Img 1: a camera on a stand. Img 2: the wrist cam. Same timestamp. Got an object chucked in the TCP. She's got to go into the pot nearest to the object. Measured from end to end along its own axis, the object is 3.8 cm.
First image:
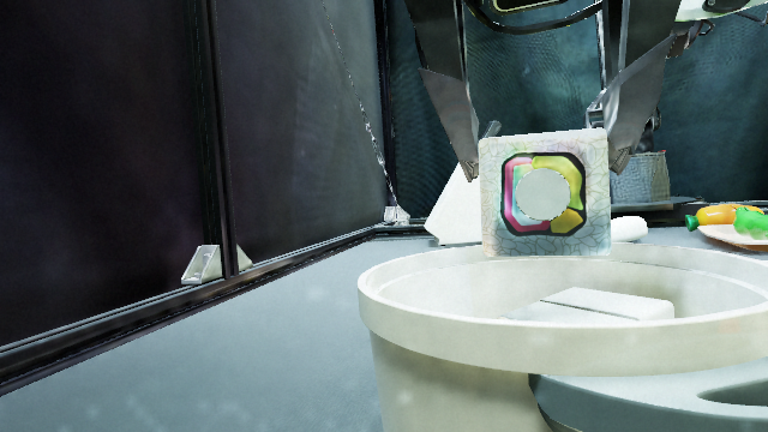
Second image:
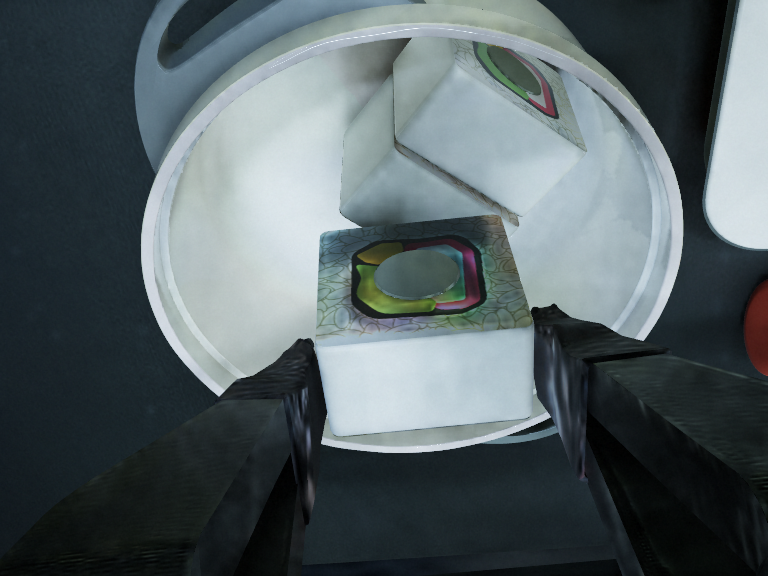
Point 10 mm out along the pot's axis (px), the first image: (542, 234)
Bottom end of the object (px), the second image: (413, 265)
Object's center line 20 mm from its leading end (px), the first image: (540, 192)
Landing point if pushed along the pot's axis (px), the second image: (412, 257)
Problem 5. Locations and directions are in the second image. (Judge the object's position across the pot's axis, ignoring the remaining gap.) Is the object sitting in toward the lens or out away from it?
in
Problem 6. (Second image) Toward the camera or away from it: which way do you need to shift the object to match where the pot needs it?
Away
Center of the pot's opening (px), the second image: (413, 282)
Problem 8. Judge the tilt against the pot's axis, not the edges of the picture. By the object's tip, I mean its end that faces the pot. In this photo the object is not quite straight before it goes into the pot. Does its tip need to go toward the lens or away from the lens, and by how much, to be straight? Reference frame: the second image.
Toward the lens, 5°
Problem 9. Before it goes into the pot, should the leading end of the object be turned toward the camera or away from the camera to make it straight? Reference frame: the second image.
toward
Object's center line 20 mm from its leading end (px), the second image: (421, 323)
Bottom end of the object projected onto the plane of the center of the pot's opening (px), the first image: (543, 262)
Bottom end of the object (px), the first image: (542, 253)
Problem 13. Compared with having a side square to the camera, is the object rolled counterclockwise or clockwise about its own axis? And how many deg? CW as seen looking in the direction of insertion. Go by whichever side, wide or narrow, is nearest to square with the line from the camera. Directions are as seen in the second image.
2° clockwise
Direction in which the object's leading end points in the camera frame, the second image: [-0.04, -0.58, 0.82]
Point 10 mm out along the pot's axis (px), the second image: (416, 312)
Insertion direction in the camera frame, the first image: [0.07, 1.00, 0.06]
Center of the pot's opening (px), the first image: (543, 266)
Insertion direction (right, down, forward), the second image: [-0.04, -0.64, 0.77]
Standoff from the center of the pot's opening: 2.9 mm
